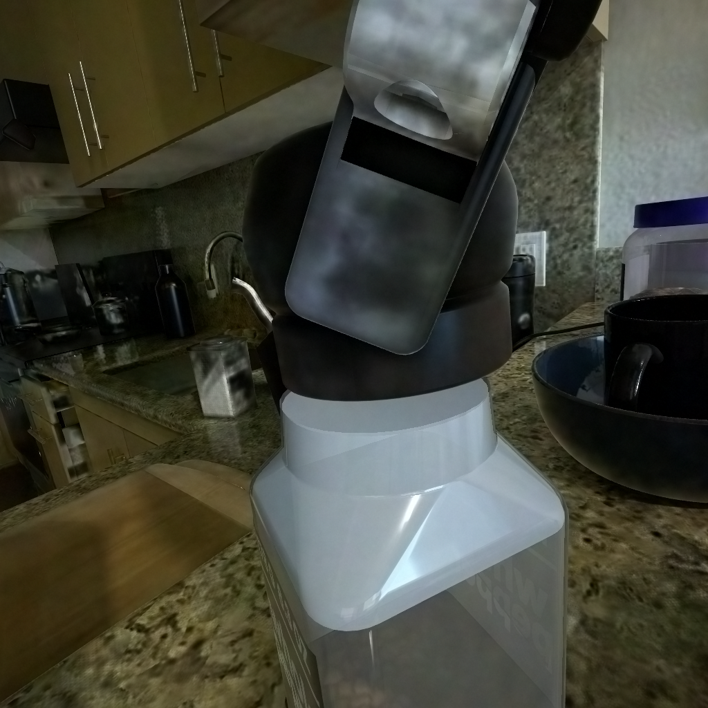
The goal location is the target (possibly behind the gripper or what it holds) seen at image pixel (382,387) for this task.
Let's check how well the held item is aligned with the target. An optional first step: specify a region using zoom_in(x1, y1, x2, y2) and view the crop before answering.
zoom_in(260, 250, 640, 630)
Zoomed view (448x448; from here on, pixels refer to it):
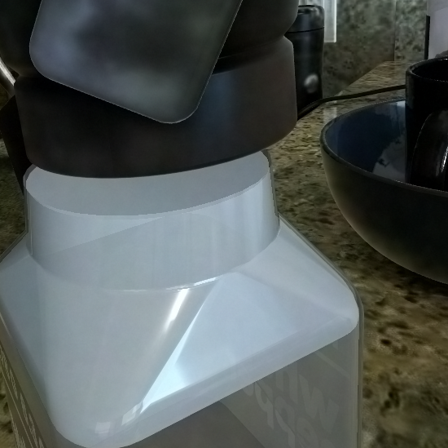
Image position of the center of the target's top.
(144,161)
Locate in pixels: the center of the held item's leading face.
(158,132)
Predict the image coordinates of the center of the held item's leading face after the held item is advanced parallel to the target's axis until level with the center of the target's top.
(159,151)
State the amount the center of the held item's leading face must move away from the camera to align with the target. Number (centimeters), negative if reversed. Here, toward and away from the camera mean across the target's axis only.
-0.49
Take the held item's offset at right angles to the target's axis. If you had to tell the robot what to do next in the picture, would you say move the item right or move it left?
I'd say move it left.
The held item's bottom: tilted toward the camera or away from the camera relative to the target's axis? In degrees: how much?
toward, 1°
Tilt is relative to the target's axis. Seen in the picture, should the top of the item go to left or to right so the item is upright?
right
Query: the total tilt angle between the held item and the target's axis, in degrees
3°
